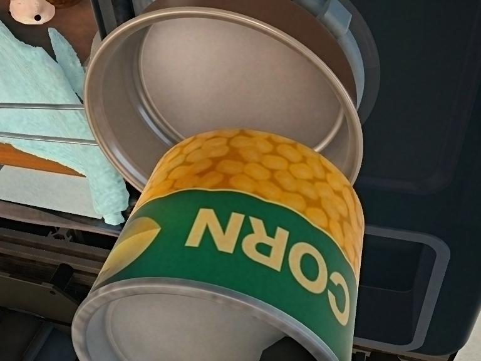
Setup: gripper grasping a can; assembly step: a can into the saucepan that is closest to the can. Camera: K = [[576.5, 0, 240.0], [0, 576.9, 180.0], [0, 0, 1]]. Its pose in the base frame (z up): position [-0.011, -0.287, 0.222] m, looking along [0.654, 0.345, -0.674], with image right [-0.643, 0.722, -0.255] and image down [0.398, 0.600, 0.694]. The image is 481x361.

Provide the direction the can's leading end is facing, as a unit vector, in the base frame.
[0.07, 0.03, -1.00]
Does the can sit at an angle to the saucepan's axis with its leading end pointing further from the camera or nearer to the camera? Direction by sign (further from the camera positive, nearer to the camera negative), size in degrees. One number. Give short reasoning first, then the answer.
Leading end at [253, 215]
30 mm back along its center line: [230, 293]
If it were straight, that would be at [227, 297]
The difference has a component of 4.6 px nearer to the camera
At about 1.99 px/mm, that's 4.6 / 1.99 = 2.3 mm
Its back end leans asin(2.3 / 30) = 4° that way, so its leading end points further from the camera
Answer: 4
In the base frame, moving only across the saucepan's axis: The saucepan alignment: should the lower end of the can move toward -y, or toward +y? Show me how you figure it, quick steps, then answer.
Move to the right ≈ -19.4 mm, along [-0.45, 0.89, 0.00]
Move further from the camera ≈ 2.8 mm, along [0.89, 0.45, 0.00]
y: -19.4 × 0.89 + 2.8 × 0.45 = -16.0 mm
Answer: -y
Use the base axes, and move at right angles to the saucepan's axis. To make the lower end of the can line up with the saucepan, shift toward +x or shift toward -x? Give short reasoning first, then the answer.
Move to the right ≈ -19.4 mm, along [-0.45, 0.89, 0.00]
Move further from the camera ≈ 2.8 mm, along [0.89, 0.45, 0.00]
x: -19.4 × -0.45 + 2.8 × 0.89 = 11.2 mm
Answer: +x
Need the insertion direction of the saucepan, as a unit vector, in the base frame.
[0.00, 0.00, -1.00]
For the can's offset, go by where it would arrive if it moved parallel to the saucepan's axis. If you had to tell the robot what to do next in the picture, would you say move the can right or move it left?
I'd say move it left.
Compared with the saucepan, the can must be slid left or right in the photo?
Left
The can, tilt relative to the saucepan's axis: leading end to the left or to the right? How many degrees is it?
0°
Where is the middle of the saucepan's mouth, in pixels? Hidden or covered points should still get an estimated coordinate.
[218, 139]
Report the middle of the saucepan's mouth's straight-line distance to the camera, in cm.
19.7 cm
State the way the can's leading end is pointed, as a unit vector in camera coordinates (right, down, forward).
[0.23, -0.65, 0.73]
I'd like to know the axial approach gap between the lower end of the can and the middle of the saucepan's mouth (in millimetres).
28.2
